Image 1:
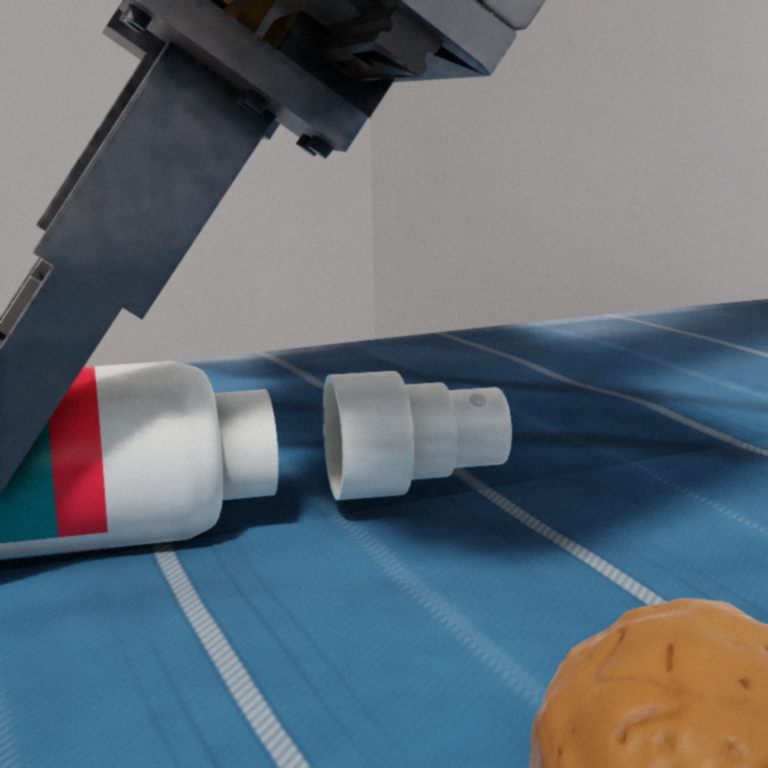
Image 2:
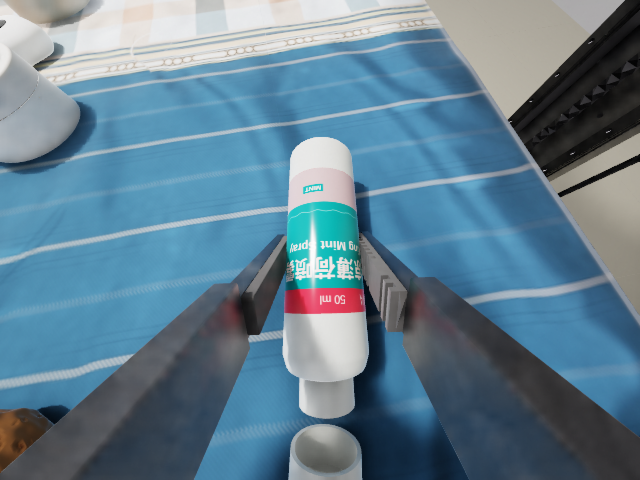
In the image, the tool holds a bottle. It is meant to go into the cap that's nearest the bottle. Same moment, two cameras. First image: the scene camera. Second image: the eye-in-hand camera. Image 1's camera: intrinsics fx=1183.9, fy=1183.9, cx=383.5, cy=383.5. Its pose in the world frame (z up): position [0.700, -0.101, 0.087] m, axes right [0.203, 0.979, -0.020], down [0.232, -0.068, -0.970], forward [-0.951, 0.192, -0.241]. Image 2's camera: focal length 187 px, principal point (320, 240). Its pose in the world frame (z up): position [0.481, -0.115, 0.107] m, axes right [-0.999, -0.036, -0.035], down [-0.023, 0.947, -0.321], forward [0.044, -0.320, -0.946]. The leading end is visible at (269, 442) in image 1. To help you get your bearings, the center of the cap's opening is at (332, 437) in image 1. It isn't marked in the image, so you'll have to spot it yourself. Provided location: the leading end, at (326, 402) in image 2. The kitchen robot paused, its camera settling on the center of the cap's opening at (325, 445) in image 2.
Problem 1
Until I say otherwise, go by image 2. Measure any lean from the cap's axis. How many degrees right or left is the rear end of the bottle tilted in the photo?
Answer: 3° left.
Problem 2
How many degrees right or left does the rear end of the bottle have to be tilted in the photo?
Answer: 3° right.
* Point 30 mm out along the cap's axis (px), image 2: (327, 349)
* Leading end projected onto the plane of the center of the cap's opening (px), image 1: (332, 437)
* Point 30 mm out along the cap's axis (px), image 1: (177, 448)
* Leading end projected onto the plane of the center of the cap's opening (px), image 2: (326, 445)
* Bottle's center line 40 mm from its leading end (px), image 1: (55, 460)
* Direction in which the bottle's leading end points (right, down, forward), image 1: [0.97, -0.07, 0.24]
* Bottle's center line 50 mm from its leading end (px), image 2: (323, 268)
